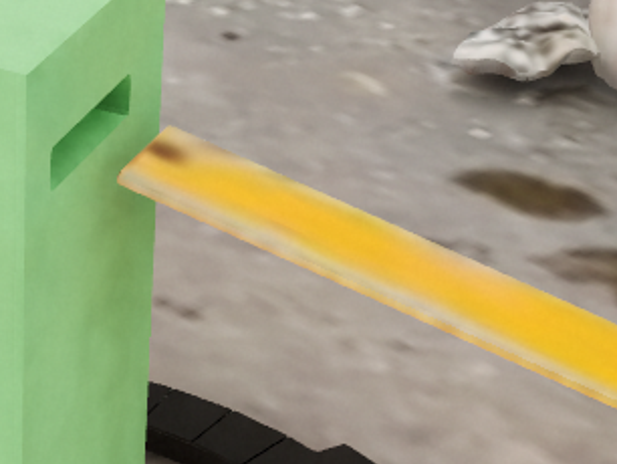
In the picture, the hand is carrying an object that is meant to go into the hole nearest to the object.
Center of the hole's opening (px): (91, 131)
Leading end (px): (141, 152)
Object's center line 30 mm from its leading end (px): (514, 317)
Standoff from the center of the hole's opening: 2.9 mm
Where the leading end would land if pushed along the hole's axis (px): (105, 143)
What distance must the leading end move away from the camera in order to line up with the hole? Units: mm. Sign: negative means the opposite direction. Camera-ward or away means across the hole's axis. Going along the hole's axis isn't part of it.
-3.5
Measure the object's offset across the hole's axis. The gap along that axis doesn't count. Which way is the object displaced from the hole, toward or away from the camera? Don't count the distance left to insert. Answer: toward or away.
away
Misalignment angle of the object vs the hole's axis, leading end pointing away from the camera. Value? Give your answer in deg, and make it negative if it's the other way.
-8
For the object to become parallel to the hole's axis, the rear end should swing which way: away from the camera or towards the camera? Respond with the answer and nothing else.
Towards
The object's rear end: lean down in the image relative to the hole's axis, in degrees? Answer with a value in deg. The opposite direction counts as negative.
11
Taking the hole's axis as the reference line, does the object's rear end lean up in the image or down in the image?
Down
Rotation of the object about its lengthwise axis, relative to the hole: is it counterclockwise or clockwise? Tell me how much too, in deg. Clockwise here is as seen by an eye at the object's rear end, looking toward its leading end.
Clockwise, 7°
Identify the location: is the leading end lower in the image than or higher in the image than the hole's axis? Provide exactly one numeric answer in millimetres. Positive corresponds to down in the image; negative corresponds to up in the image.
0.7
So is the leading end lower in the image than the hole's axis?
Yes
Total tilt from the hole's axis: 13°
